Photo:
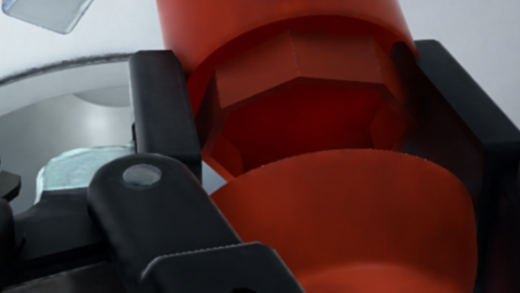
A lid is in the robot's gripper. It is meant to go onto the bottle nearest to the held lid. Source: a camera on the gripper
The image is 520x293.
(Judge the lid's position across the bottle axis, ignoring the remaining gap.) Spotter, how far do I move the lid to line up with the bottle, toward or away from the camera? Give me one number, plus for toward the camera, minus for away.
-5.2 mm

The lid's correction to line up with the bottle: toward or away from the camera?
Away

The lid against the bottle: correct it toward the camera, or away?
away
